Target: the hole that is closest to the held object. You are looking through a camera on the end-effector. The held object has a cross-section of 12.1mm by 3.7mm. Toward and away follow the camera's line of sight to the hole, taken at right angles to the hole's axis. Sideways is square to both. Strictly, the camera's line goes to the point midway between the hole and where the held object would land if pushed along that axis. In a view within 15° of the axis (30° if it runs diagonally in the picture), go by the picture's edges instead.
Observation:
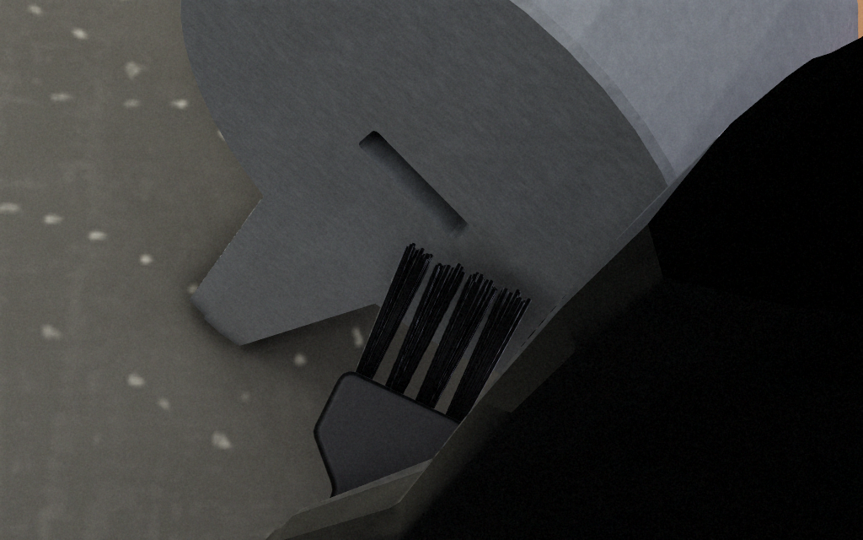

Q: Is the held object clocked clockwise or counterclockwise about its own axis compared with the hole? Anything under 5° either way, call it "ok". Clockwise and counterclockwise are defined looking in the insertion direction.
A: Counterclockwise

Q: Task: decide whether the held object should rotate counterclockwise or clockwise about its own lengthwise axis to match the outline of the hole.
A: Clockwise

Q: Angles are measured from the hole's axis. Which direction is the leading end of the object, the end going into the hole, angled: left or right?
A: left

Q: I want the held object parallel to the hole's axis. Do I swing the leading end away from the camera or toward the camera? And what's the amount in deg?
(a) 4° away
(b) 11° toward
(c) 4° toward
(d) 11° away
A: d

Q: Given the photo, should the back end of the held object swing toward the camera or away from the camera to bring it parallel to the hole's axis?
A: Toward
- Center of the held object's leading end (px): [470, 268]
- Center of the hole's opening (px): [414, 186]
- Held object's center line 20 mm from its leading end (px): [371, 477]
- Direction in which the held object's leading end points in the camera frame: [0.42, -0.87, 0.25]
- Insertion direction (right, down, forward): [0.57, -0.69, 0.44]
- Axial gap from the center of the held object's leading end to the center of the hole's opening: 4.3 mm
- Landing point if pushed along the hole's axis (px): [497, 235]
